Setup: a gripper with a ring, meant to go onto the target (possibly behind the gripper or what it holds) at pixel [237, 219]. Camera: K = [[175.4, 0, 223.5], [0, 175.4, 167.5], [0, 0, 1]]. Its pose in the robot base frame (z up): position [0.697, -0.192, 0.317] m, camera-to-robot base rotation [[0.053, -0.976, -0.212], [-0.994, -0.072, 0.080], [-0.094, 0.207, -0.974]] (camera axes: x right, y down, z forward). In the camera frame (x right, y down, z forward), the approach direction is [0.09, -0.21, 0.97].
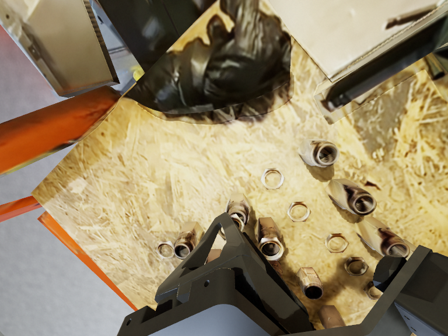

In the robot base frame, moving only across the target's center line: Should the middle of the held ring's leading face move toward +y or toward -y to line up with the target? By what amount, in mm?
-y, 6.9 mm

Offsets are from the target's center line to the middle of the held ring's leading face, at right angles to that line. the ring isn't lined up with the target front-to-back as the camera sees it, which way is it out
back, away from the camera

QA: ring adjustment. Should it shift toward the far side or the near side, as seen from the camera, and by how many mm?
Near side, 3.2 mm

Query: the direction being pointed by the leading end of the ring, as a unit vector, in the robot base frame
[0.04, 0.28, -0.96]

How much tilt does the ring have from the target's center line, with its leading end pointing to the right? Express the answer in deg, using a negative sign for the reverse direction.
-16

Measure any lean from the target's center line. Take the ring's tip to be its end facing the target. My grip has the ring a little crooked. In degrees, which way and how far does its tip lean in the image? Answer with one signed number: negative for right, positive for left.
16°

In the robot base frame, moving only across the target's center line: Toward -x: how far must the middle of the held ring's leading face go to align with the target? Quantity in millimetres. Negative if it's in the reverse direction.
-3.2

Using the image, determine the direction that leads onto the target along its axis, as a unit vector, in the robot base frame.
[0.00, 0.00, -1.00]

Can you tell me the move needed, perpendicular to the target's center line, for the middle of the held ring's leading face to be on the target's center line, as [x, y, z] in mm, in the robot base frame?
[3.2, -6.9, 0.0]

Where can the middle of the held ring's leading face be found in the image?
(230, 226)

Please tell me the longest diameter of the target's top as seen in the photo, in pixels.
21 px

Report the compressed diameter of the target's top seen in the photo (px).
19 px

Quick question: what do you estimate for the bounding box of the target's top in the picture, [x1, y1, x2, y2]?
[227, 209, 247, 228]

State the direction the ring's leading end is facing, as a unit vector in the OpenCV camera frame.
[-0.19, -0.25, 0.95]

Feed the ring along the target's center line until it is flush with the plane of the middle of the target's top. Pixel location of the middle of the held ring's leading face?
(230, 221)
